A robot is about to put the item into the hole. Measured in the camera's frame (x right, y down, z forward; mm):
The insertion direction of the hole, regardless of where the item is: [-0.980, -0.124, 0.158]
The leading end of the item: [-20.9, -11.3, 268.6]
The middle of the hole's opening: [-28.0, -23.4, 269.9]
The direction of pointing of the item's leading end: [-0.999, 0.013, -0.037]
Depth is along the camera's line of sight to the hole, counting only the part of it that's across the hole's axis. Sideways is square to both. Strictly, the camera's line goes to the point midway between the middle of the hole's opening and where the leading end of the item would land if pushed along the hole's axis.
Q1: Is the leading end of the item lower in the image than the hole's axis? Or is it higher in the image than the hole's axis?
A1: Lower
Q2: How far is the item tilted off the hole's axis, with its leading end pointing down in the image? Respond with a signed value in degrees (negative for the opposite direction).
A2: +7
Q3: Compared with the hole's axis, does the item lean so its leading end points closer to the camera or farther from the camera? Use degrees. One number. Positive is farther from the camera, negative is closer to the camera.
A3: -12
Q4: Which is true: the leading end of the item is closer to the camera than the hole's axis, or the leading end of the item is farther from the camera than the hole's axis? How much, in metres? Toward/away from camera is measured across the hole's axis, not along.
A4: 0.0005 m closer
